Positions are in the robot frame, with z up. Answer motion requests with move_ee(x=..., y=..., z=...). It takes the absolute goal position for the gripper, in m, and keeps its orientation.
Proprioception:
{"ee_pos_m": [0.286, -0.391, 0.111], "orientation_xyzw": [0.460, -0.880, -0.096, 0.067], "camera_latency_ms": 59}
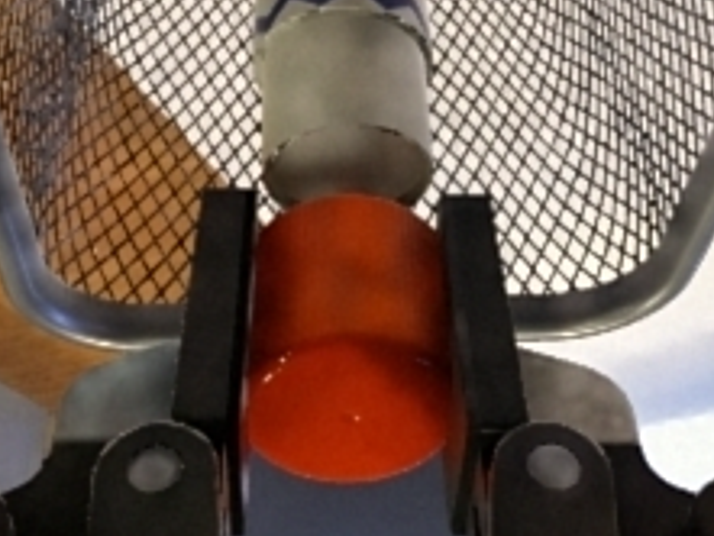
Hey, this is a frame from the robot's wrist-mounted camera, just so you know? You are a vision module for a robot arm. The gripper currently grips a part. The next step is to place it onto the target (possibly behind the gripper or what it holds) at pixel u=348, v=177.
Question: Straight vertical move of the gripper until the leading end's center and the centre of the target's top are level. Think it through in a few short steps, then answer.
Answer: Now at [0.286, -0.391, 0.111]
Move by [0.000, 0.000, -0.012]
x: 0.286 + 0.000 = 0.286
y: -0.391 + 0.000 = -0.391
z: 0.111 - 0.012 = 0.099
=> move_ee(x=0.286, y=-0.391, z=0.099)
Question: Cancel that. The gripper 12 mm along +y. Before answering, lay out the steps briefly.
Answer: Now at [0.286, -0.391, 0.111]
Move by [0.000, 0.012, 0.000]
x: 0.286 + 0.000 = 0.286
y: -0.391 + 0.012 = -0.379
z: 0.111 + 0.000 = 0.111
=> move_ee(x=0.286, y=-0.379, z=0.111)
